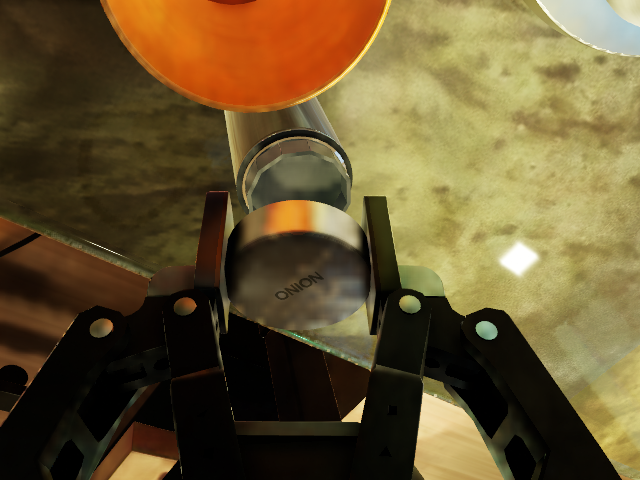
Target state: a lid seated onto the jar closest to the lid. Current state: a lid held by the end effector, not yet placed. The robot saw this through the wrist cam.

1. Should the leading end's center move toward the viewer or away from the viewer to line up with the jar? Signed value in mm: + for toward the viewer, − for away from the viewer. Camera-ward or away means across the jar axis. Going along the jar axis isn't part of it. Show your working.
Leading end at [298, 254], jar at [300, 199]
Gap along the axis ≈ 32.1 mm
Pushed straight on, it lands at [283, 200]
Its miss has a component of 3.7 px toward the viewer
Scale that way ≈ 2.41 px/mm
Offset = 3.7 / 2.41 = 1.5 mm
So: -1.5

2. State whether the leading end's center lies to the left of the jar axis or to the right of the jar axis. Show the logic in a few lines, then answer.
Leading end at [298, 254], jar at [300, 199]
Gap along the axis ≈ 32.1 mm
Pushed straight on, it lands at [283, 200]
Its miss has a component of 16.9 px to the left
Scale that way ≈ 2.85 px/mm
Offset = 16.9 / 2.85 = 5.9 mm
So: Left

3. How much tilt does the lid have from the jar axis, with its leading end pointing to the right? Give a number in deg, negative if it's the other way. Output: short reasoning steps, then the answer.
Leading end at [298, 254]
10 mm back along its center line: [298, 279]
If it were straight, that would be at [304, 275]
The difference has a component of 6.8 px to the left
At about 3.45 px/mm, that's 6.8 / 3.45 = 2.0 mm
Its rear end leans asin(2.0 / 10) = 12° that way, so its leading end points to the right
So: 12

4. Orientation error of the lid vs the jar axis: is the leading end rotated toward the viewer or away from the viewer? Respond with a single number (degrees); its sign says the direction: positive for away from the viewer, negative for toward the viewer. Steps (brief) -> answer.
Leading end at [298, 254]
10 mm back along its center line: [298, 279]
If it were straight, that would be at [304, 275]
The difference has a component of 2.5 px away from the viewer
At about 2.63 px/mm, that's 2.5 / 2.63 = 1.0 mm
Its rear end leans asin(1.0 / 10) = 6° that way, so its leading end points toward the viewer
So: -6
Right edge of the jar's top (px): [351, 183]
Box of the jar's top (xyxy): [247, 150, 351, 242]
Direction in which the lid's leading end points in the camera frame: [-0.03, -0.69, 0.72]
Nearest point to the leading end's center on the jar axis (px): [317, 252]
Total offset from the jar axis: 6.1 mm
